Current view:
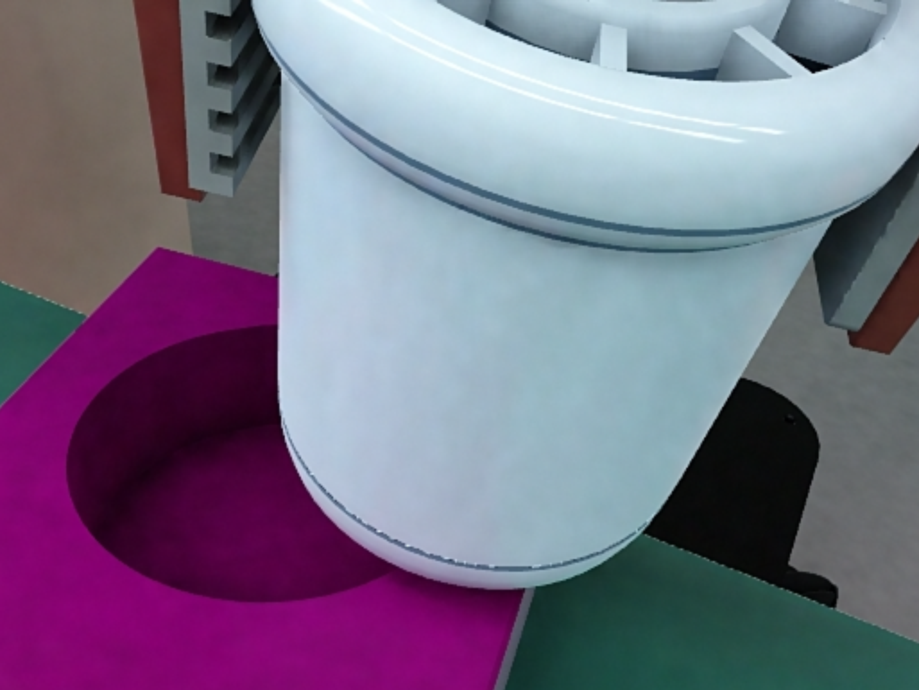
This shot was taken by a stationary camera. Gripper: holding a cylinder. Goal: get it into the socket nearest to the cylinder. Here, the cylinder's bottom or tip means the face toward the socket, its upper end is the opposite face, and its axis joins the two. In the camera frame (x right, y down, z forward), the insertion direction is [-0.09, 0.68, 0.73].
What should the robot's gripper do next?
Tilt the cylinder's upper end 3° left and 8° away from the camera, pivoting on its bottom. Move the cylinder 26.1 mm left. Then guide it straight in.
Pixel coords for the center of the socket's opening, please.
(275, 444)
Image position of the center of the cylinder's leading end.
(475, 434)
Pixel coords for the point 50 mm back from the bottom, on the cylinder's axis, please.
(574, 76)
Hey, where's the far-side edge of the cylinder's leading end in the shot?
(473, 305)
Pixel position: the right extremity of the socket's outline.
(473, 455)
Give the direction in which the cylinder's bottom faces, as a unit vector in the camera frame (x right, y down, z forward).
[-0.14, 0.56, 0.82]
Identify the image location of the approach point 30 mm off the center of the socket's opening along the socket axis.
(265, 242)
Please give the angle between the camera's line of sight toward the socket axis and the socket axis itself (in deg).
47°
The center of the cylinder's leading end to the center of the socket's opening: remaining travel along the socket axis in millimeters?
4.1 mm
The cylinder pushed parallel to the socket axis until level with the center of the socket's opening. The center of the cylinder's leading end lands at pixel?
(471, 457)
